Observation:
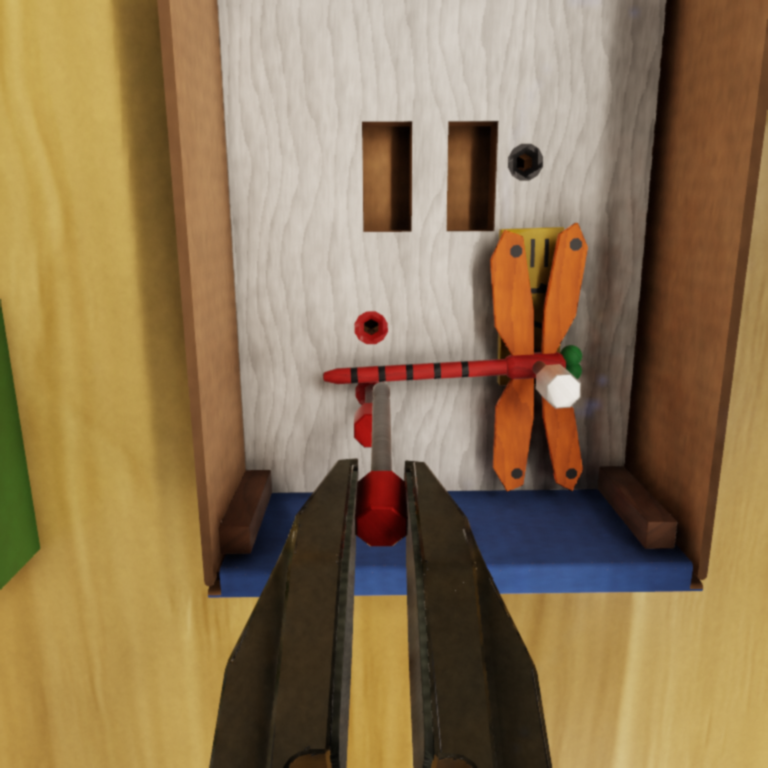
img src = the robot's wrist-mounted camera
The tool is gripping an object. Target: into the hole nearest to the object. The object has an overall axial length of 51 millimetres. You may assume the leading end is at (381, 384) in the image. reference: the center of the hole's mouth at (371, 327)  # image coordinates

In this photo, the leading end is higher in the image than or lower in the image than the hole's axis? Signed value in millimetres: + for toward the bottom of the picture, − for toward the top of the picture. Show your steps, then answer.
Leading end at (381, 384), hole at (371, 327)
Gap along the axis ≈ 45.9 mm
Pushed straight in, it lands at (379, 345)
Its miss has a component of 17.7 px toward the bottom of the picture
Scale that way ≈ 3.28 px/mm
Offset = 17.7 / 3.28 = 5.4 mm
Final answer: 5.4

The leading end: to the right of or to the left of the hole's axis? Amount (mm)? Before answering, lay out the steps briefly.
Leading end at (381, 384), hole at (371, 327)
Gap along the axis ≈ 45.9 mm
Pushed straight in, it lands at (379, 345)
Its miss has a component of 8.3 px to the right
Scale that way ≈ 3.33 px/mm
Offset = 8.3 / 3.33 = 2.5 mm
Final answer: Right, 2.5 mm

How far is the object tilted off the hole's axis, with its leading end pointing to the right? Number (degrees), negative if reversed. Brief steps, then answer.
Leading end at (381, 384)
50 mm back along its center line: (381, 524)
If it were straight, that would be at (385, 461)
The difference has a component of 3.8 px to the left
At about 5.96 px/mm, that's 3.8 / 5.96 = 0.6 mm
Its tail end leans asin(0.6 / 50) = 1° that way, so its leading end points to the right
Final answer: 1

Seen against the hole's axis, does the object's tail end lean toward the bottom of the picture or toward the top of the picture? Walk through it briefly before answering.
Leading end at (381, 384)
50 mm back along its center line: (381, 524)
If it were straight, that would be at (385, 461)
The difference has a component of 66.4 px toward the bottom of the picture
At about 5.52 px/mm, that's 66.4 / 5.52 = 12.0 mm
Its tail end leans asin(12.0 / 50) = 14° that way, so its leading end points toward the top of the picture
Final answer: Down

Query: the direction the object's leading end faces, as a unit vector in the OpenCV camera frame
[0.00, -0.48, 0.88]

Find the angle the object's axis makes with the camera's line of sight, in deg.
29 degrees

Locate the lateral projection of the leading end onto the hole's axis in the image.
(370, 362)
